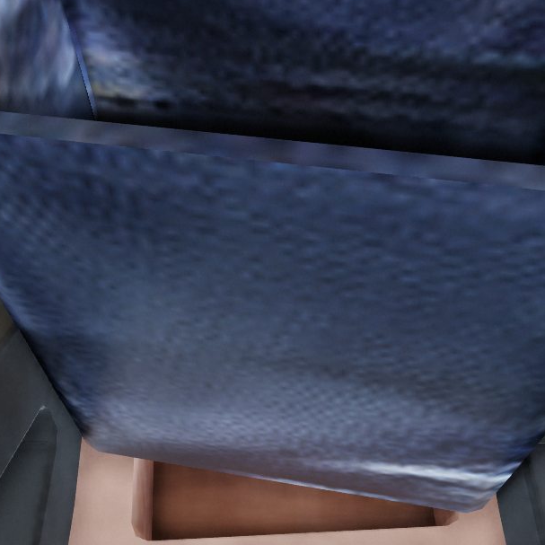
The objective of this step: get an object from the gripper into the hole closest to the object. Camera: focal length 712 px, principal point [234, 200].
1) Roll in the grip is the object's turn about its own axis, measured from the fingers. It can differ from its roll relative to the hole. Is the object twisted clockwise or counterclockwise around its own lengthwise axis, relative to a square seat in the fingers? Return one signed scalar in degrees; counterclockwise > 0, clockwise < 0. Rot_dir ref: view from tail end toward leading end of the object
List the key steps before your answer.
Across its leading end, its midline runs from [110, 354] to [482, 409]
Square in the fingers, that would run from [104, 381] to [479, 380]
So it's rolled about 9° clockwise
Answer: -9
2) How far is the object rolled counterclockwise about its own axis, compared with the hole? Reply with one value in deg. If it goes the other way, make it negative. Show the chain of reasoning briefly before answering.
Across its leading end, its midline runs from [110, 354] to [482, 409]
Matched to the hole, that would run from [103, 390] to [476, 371]
So it's rolled about 12° clockwise
Answer: -12
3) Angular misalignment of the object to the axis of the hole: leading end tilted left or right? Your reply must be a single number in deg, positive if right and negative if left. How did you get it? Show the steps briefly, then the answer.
Leading end at [289, 380]
50 mm back along its center line: [305, 26]
If it were straight, that would be at [296, 62]
The difference has a component of 9.0 px right
At about 17.58 px/mm, that's 9.0 / 17.58 = 0.5 mm
Its tail end leans asin(0.5 / 50) = 1° that way, so its leading end points left
Answer: -1
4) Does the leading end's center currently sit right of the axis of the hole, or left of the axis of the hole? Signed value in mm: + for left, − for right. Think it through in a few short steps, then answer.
Leading end at [289, 380], hole at [289, 440]
Gap along the axis ≈ 22.1 mm
Pushed straight in, it lands at [288, 437]
Its miss has a component of 0.9 px left
Scale that way ≈ 7.22 px/mm
Offset = 0.9 / 7.22 = 0.1 mm
Answer: 0.1
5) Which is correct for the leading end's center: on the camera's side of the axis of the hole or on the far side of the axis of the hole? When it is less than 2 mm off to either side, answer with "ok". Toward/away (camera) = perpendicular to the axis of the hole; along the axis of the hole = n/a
ok
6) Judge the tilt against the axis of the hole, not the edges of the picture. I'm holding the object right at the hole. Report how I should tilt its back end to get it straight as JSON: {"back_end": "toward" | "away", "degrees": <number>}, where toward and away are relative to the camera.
{"back_end": "toward", "degrees": 3}
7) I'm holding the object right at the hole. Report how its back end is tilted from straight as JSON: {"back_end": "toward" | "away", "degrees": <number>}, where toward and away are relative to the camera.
{"back_end": "away", "degrees": 3}
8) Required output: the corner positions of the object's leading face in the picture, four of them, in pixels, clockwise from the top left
[135, 272], [479, 316], [486, 519], [80, 451]
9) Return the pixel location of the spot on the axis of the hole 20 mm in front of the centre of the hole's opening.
[290, 390]
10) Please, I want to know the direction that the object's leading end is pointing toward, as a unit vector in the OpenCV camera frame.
[0.04, 0.61, 0.79]
